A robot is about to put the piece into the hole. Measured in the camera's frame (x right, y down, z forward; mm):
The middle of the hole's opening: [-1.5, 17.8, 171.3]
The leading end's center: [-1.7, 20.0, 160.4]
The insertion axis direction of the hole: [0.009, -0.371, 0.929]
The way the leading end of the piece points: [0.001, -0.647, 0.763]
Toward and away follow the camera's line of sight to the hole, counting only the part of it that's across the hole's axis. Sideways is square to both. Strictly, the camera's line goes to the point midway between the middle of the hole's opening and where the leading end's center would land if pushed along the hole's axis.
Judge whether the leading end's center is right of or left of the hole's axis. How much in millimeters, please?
Left, 0.1 mm
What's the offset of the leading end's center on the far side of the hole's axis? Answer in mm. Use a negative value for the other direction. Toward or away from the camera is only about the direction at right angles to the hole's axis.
-2.0
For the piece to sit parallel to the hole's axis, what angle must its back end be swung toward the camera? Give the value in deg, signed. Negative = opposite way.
18.5
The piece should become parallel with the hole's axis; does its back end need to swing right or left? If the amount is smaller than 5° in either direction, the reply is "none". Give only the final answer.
none
